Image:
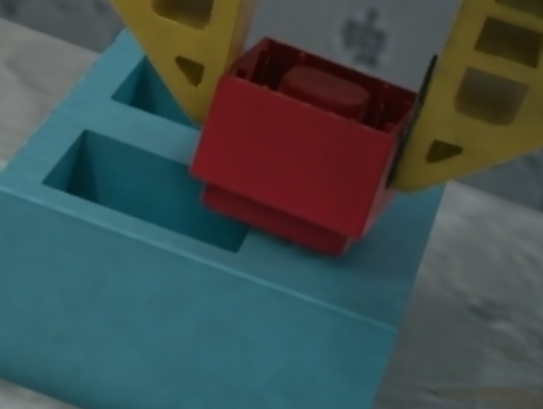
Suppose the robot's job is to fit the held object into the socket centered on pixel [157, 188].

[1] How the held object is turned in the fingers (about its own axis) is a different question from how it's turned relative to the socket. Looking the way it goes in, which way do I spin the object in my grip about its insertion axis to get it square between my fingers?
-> Counterclockwise
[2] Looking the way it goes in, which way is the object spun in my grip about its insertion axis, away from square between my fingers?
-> Clockwise
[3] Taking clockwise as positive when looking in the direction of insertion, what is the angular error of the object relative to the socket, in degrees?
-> 6°
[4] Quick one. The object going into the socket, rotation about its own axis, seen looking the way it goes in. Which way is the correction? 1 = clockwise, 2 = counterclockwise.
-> 2
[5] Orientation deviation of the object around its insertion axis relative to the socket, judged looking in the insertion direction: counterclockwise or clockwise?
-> clockwise
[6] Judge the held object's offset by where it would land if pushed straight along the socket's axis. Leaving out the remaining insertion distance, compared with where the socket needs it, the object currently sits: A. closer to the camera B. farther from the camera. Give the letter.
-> B
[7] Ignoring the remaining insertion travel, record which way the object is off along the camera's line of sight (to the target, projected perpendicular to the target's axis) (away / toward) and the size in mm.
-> Away, 5.2 mm
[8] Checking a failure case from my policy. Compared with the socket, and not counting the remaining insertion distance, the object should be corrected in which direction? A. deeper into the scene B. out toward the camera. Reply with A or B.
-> B
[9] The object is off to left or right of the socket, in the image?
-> Right
